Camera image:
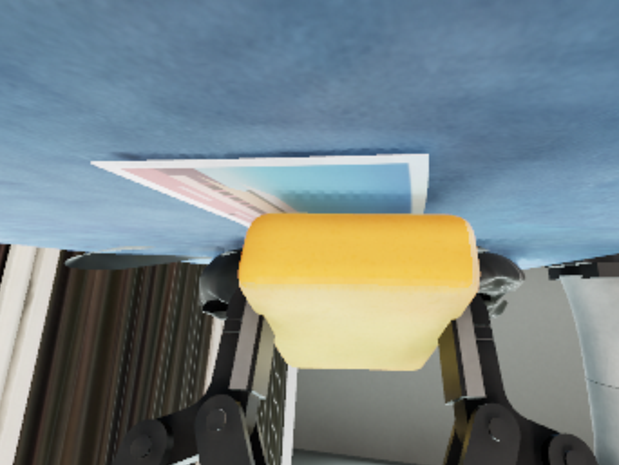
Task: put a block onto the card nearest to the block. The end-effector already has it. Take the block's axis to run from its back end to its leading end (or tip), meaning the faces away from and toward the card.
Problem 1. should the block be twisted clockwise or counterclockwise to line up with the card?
counterclockwise

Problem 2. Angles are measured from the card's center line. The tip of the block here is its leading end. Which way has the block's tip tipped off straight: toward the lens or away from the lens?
Away from the lens, by 22°.

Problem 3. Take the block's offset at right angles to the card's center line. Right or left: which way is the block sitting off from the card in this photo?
right

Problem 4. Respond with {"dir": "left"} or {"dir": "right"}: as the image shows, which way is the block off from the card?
{"dir": "right"}

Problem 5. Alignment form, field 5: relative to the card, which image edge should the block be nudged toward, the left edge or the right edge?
Left edge
